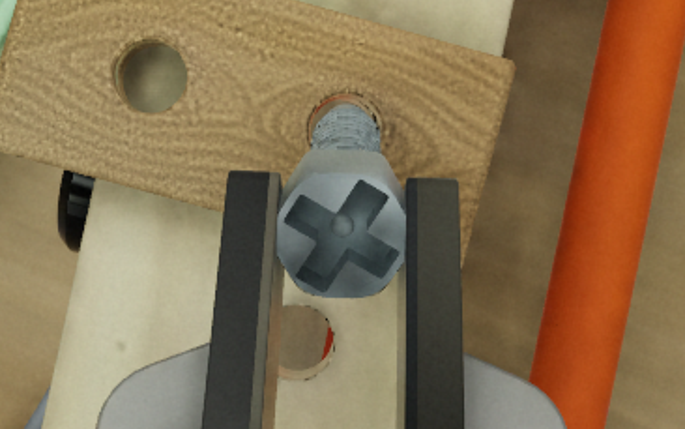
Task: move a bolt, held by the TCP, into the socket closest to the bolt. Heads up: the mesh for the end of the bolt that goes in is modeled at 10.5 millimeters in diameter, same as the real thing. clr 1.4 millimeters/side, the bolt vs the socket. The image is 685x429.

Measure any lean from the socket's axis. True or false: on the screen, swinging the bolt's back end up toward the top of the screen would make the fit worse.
False

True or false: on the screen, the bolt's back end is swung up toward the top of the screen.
False

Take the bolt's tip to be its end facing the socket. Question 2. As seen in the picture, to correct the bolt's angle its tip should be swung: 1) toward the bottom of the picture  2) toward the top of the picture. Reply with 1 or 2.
1

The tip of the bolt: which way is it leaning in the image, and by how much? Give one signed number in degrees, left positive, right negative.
-1.6°

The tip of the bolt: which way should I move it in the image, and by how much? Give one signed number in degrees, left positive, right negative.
1.6°
